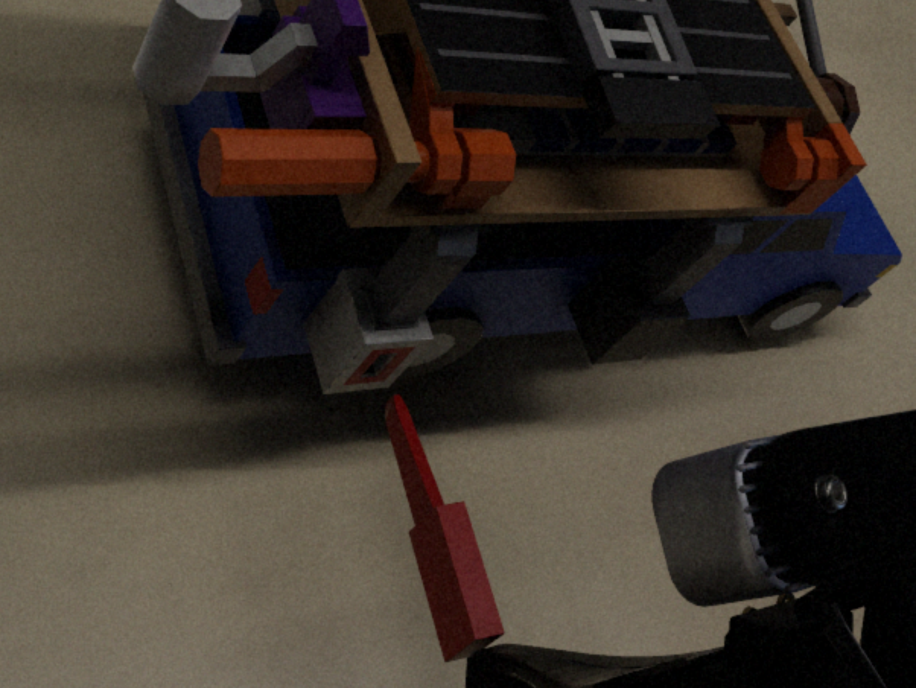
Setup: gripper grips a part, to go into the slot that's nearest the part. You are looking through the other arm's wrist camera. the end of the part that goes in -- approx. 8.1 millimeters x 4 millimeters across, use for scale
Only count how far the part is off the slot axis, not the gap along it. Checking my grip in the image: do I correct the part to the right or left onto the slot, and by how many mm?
Left, 1 mm
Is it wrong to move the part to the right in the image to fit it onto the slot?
Yes
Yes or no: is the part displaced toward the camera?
No
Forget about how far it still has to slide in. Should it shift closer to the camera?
Yes
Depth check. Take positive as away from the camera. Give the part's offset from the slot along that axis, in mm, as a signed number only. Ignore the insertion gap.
+9
